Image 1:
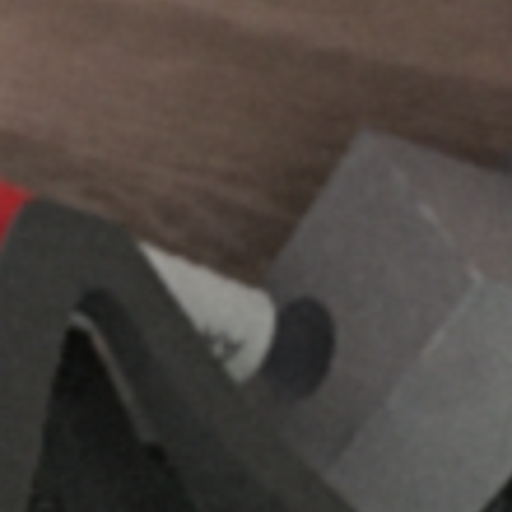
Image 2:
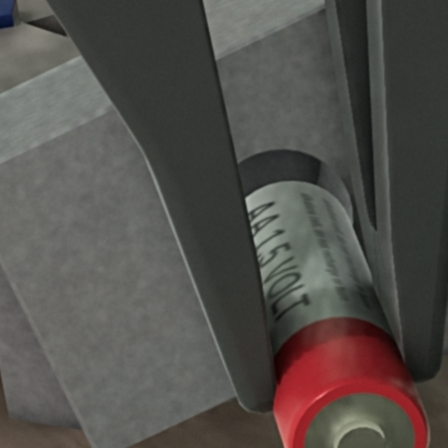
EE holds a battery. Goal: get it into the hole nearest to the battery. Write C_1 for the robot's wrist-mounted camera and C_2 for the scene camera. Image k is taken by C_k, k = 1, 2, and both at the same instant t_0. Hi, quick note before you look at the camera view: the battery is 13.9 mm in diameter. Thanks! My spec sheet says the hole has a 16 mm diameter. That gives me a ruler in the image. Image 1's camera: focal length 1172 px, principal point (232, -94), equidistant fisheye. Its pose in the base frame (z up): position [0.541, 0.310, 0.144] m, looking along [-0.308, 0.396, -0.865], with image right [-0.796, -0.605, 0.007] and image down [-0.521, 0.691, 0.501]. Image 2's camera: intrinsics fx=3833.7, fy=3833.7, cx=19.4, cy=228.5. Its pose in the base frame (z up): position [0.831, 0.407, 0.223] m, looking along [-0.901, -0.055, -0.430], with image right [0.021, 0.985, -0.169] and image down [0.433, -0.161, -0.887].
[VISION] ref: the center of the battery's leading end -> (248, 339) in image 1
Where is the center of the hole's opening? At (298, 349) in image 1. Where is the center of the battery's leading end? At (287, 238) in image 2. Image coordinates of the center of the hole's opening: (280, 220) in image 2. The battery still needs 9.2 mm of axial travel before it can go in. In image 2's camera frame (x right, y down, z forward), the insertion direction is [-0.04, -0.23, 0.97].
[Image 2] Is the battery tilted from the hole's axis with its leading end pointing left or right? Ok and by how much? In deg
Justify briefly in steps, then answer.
Leading end at (287, 238)
30 mm back along its center line: (329, 358)
If it were straight, that would be at (319, 307)
The difference has a component of 11.6 px right
At about 9.92 px/mm, that's 11.6 / 9.92 = 1.2 mm
Its back end leans asin(1.2 / 30) = 2° that way, so its leading end points left
=> left, 2 deg

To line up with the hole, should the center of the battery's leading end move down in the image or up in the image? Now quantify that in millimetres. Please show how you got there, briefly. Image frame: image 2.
Leading end at (287, 238), hole at (280, 220)
Gap along the axis ≈ 9.2 mm
Pushed straight in, it lands at (277, 218)
Its miss has a component of 1.5 px up in the image
Scale that way ≈ 8.84 px/mm
Offset = 1.5 / 8.84 = 0.2 mm
=> down, 0.2 mm

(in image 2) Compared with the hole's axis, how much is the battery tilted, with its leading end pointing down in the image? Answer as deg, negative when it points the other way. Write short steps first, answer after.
Leading end at (287, 238)
30 mm back along its center line: (329, 358)
If it were straight, that would be at (319, 307)
The difference has a component of 53.1 px down in the image
At about 9.63 px/mm, that's 53.1 / 9.63 = 5.5 mm
Its back end leans asin(5.5 / 30) = 11° that way, so its leading end points up in the image
=> -11

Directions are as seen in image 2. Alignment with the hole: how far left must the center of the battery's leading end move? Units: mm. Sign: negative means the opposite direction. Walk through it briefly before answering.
Leading end at (287, 238), hole at (280, 220)
Gap along the axis ≈ 9.2 mm
Pushed straight in, it lands at (277, 218)
Its miss has a component of 2.5 px left
Scale that way ≈ 9.05 px/mm
Offset = 2.5 / 9.05 = 0.3 mm
=> -0.3

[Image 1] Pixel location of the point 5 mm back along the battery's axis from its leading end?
(218, 328)

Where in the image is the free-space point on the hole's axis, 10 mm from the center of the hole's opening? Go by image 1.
(242, 338)

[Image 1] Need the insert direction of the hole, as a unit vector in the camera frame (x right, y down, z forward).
[0.81, 0.36, 0.46]

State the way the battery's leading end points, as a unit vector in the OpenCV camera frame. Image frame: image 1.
[0.83, 0.47, 0.30]

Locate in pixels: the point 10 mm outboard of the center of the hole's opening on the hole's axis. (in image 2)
(290, 241)

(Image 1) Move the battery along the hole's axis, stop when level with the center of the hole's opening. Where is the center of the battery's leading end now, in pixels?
(299, 350)

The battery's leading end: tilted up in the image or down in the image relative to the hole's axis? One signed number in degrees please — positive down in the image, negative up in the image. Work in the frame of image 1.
8

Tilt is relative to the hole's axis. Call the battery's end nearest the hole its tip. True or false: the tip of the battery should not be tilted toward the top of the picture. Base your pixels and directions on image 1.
False
